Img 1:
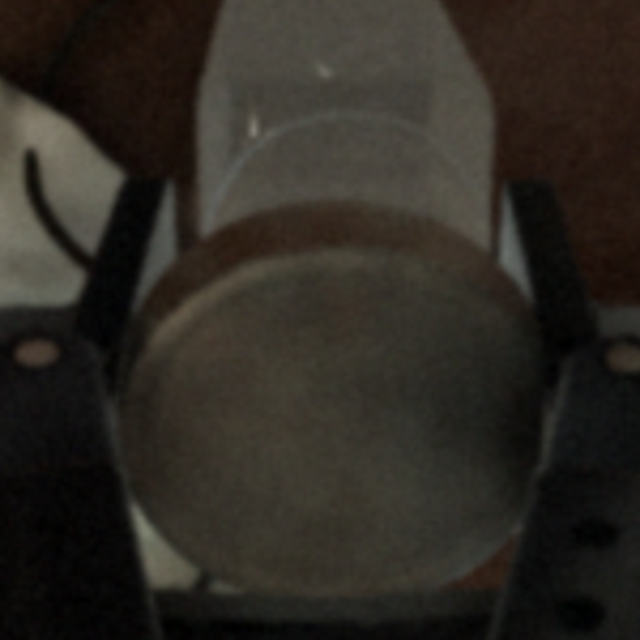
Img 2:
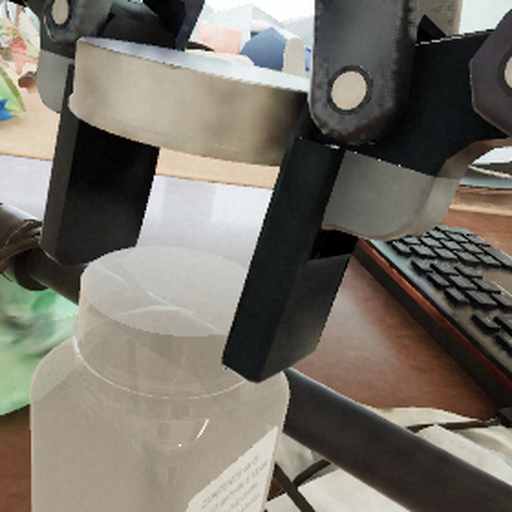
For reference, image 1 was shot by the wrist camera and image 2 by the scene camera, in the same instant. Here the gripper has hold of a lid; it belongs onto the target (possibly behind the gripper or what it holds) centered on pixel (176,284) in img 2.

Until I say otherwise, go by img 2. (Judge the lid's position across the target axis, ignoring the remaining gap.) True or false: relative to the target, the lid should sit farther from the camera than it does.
True

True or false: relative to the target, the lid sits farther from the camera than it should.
False

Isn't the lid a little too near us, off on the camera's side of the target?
Yes

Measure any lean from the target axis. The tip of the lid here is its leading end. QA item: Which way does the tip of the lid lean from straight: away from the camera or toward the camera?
The tip leans 2° toward the camera.

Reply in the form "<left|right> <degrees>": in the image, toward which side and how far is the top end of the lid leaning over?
right 2

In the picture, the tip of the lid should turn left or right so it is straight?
right

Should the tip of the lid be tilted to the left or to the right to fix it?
The tip should be tilted to the right.

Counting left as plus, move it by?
1.7 mm
